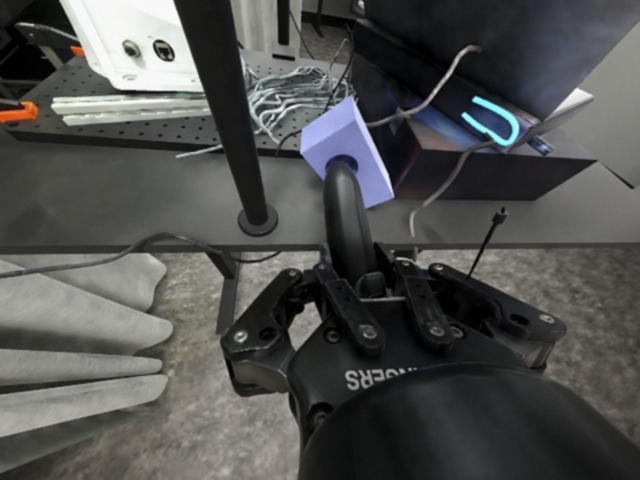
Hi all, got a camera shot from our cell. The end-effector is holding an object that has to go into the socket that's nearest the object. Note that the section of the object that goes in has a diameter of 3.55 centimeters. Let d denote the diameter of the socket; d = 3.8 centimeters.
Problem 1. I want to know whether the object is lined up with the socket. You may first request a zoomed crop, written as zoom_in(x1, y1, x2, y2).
zoom_in(270, 90, 460, 280)
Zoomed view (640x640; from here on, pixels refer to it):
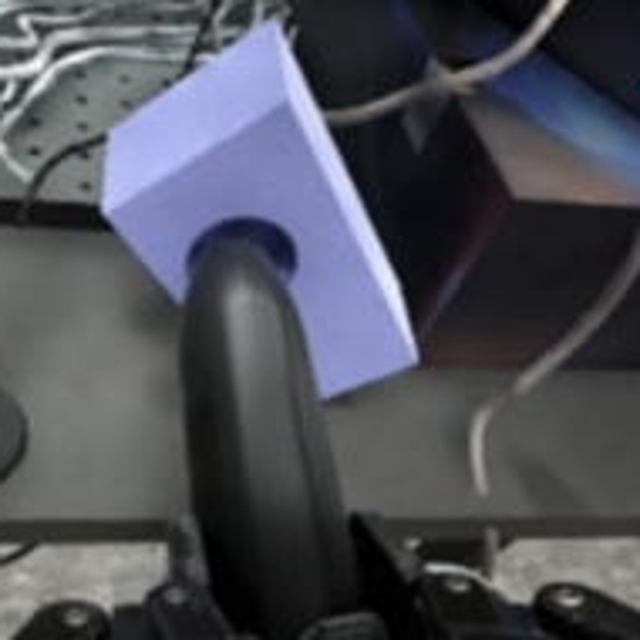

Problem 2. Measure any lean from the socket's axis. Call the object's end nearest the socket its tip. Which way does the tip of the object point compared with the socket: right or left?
Left

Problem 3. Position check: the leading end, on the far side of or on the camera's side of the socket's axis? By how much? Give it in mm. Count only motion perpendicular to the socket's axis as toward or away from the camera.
camera's side, 5.8 mm

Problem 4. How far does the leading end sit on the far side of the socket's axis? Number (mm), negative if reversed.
-5.8

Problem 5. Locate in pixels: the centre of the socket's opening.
(240, 266)

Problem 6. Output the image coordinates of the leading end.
(229, 269)

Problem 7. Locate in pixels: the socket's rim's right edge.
(297, 259)

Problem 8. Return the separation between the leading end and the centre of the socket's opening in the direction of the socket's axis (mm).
7.7 mm

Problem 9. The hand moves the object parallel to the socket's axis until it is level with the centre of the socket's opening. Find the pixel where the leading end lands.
(228, 253)

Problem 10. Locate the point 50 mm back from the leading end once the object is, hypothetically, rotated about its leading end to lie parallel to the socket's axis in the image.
(238, 385)
